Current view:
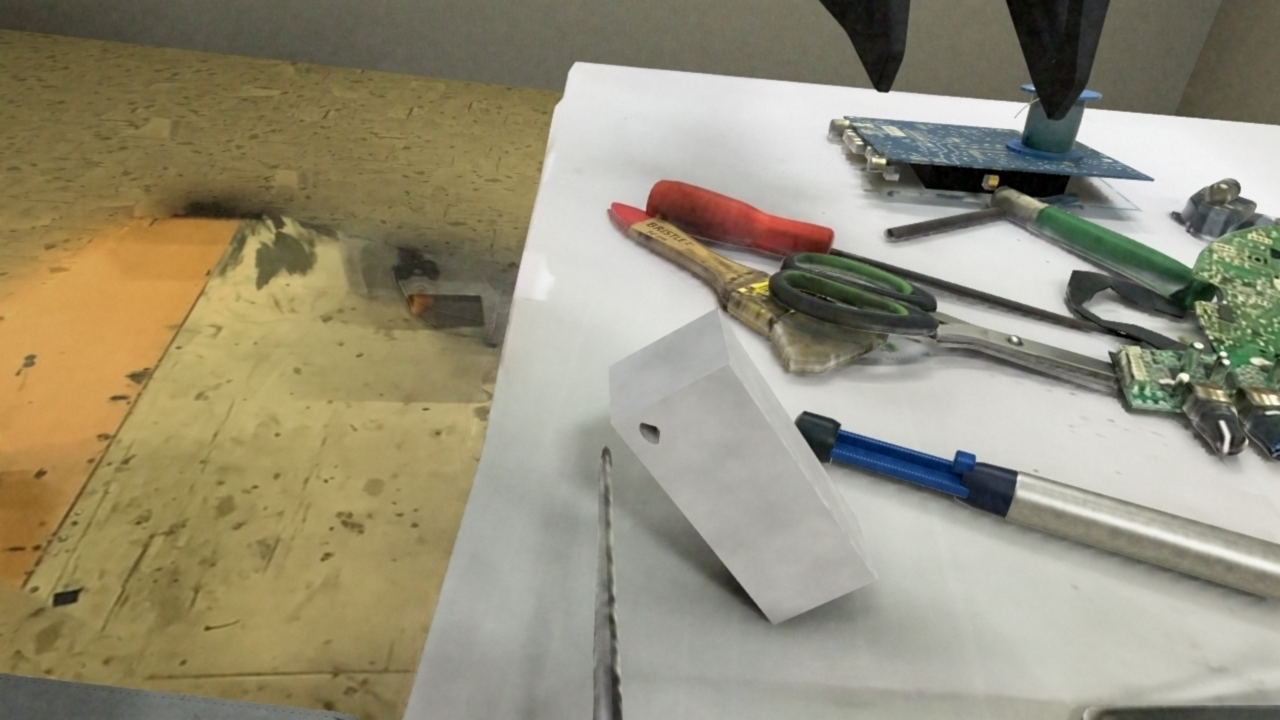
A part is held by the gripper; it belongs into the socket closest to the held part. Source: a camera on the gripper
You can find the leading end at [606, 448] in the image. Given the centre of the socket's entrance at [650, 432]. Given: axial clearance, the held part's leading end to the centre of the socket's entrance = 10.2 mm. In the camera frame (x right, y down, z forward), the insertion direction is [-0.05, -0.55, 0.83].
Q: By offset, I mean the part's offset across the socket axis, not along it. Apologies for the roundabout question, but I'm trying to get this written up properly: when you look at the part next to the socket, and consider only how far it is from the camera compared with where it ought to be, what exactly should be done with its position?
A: Move it farther from the camera

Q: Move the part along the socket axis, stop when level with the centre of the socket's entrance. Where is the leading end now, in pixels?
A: [605, 421]

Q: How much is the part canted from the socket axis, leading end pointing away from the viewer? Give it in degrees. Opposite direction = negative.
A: 3

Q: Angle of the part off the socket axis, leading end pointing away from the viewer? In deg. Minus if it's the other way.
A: 3

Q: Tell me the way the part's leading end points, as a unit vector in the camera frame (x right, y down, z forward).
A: [-0.03, -0.51, 0.86]

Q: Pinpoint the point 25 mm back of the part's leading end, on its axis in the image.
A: [606, 518]

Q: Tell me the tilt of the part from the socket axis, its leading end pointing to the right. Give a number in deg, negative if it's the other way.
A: 1

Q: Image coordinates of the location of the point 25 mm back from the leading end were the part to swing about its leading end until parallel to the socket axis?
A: [608, 522]

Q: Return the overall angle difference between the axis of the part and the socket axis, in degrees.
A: 3
